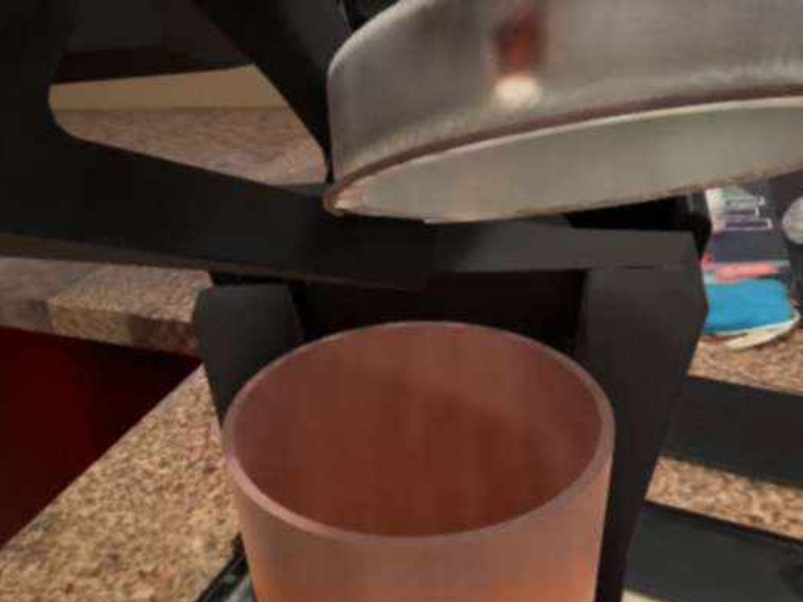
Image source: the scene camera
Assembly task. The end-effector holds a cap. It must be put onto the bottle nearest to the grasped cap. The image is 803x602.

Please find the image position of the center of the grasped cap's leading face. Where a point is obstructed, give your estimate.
[587, 179]

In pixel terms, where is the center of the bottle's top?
[410, 410]

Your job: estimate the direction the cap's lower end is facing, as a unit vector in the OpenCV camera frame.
[0.09, 0.99, 0.06]

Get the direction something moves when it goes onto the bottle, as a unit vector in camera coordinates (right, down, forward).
[0.12, 0.85, 0.51]

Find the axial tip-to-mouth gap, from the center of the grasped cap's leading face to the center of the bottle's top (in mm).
27.7 mm

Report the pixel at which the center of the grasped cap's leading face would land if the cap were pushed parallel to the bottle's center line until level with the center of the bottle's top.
[572, 388]

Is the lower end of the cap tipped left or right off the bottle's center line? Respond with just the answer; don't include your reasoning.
right

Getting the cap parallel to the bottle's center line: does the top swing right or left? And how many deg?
right, 5°

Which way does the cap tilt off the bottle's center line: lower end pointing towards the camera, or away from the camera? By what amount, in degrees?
towards, 27°

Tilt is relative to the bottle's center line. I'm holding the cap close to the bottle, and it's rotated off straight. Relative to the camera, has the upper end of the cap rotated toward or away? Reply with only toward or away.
away

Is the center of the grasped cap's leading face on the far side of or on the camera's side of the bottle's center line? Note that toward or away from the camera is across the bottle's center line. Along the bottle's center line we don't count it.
far side

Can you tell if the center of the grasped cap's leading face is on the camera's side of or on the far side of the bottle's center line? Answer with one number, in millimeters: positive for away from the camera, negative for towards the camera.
5.8

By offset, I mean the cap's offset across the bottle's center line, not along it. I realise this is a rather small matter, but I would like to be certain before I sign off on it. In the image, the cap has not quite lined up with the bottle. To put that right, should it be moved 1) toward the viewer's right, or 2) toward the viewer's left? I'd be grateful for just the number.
2

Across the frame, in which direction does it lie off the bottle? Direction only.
right

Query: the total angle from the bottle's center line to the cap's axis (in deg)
27°
